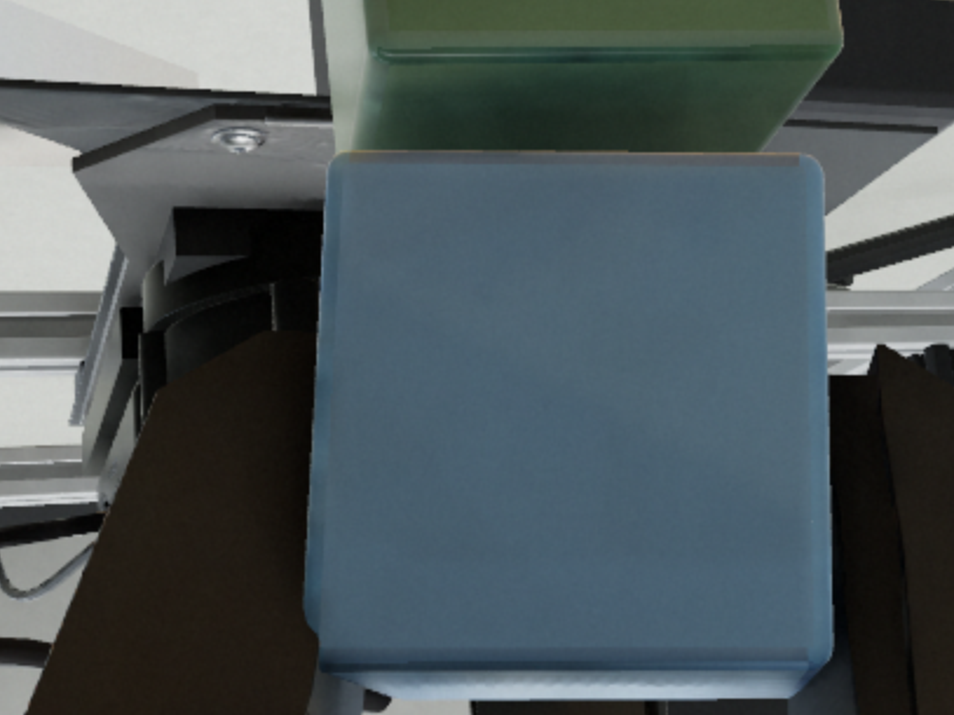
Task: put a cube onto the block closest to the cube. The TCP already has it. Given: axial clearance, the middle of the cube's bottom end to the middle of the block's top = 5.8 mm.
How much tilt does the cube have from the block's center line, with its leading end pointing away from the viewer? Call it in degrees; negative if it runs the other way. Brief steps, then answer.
If it were straight, the cube would be seen about 73° from end-on
It's seen about 71° from end-on
Its rear end leans 73 - 71 = 2° toward the viewer, so its leading end points away from the viewer
Answer: 2
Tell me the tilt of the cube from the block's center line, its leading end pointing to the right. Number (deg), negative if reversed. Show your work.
Leading end at (589, 225)
30 mm back along its center line: (580, 686)
If it were straight, that would be at (642, 683)
The difference has a component of 61.6 px to the left
At about 16.18 px/mm, that's 61.6 / 16.18 = 3.8 mm
Its rear end leans asin(3.8 / 30) = 7° that way, so its leading end points to the right
Answer: 7
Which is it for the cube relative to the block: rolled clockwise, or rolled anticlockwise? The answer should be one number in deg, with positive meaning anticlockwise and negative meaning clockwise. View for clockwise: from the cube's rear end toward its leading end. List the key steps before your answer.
Across its leading end, its midline runs from (367, 224) to (809, 226)
Matched to the block, that would run from (364, 206) to (799, 243)
So it's rolled about 14° anticlockwise
Answer: 14
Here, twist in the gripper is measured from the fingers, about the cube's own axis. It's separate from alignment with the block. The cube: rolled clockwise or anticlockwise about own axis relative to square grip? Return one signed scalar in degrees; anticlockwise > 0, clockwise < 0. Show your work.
Across its leading end, its midline runs from (367, 224) to (809, 226)
Square in the fingers, that would run from (364, 217) to (806, 233)
So it's rolled about 6° anticlockwise
Answer: 6
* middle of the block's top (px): (576, 142)
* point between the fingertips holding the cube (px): (586, 455)
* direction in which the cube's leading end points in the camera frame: [0.00, -0.97, 0.24]
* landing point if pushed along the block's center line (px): (579, 142)
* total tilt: 7°
